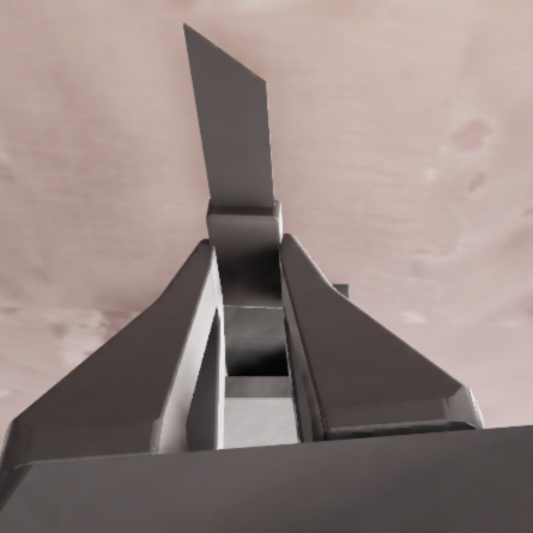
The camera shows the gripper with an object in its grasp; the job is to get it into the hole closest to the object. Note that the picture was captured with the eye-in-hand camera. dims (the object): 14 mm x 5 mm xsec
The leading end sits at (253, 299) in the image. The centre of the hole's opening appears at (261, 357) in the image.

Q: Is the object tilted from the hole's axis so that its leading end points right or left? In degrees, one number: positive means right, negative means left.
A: 0
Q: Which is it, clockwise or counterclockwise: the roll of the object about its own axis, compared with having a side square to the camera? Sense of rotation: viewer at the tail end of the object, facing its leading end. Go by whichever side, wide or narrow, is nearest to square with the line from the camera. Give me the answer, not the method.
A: clockwise
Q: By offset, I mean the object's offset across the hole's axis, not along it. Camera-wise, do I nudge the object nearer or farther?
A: nearer
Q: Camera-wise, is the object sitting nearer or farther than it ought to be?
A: farther
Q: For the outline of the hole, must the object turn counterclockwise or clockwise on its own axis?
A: counterclockwise
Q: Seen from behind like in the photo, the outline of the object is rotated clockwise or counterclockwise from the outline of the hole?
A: clockwise
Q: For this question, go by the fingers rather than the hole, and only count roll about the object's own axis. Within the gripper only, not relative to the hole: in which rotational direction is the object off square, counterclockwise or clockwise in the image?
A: Clockwise
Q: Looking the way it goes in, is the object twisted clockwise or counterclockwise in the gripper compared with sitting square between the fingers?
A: It's twisted clockwise in the gripper.
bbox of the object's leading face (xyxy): [220, 289, 286, 310]
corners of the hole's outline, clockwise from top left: (221, 338), (303, 338), (302, 376), (217, 376)
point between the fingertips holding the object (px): (249, 259)
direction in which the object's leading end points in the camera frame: [0.02, 0.60, 0.80]
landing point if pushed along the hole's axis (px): (258, 345)
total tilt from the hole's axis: 0°
